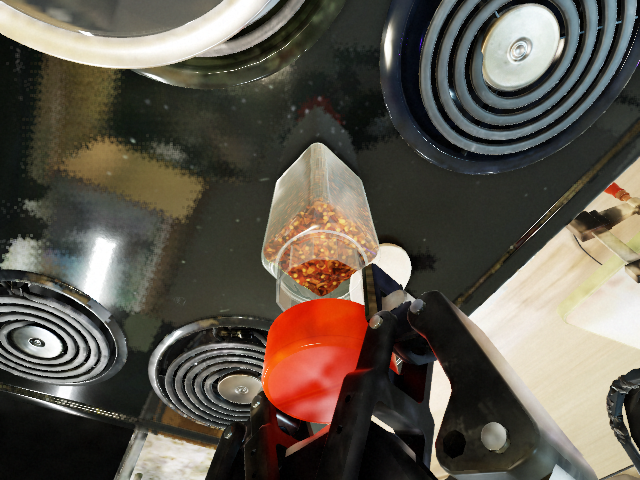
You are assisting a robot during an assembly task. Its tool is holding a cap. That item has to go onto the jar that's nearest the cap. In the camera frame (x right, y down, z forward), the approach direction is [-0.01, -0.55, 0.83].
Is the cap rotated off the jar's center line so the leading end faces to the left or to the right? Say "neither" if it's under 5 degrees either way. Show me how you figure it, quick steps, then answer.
Leading end at (329, 343)
20 mm back along its center line: (330, 383)
If it were straight, that would be at (331, 382)
The difference has a component of 1.1 px to the left
At about 2.46 px/mm, that's 1.1 / 2.46 = 0.4 mm
Its tail end leans asin(0.4 / 20) = 1° that way, so its leading end points to the right
=> neither
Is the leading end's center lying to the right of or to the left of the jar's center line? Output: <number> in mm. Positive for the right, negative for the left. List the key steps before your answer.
Leading end at (329, 343), jar at (322, 294)
Gap along the axis ≈ 32.9 mm
Pushed straight on, it lands at (327, 294)
Its miss has a component of 4.7 px to the right
Scale that way ≈ 1.89 px/mm
Offset = 4.7 / 1.89 = 2.5 mm
=> +2.5
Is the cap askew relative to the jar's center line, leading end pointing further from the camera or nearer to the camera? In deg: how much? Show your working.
Leading end at (329, 343)
20 mm back along its center line: (330, 383)
If it were straight, that would be at (331, 382)
The difference has a component of 0.3 px further from the camera
At about 1.51 px/mm, that's 0.3 / 1.51 = 0.2 mm
Its tail end leans asin(0.2 / 20) = 1° that way, so its leading end points nearer to the camera
=> nearer, 1 degree
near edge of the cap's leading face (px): (327, 297)
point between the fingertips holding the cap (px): (336, 303)
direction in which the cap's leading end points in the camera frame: [0.01, -0.56, 0.83]
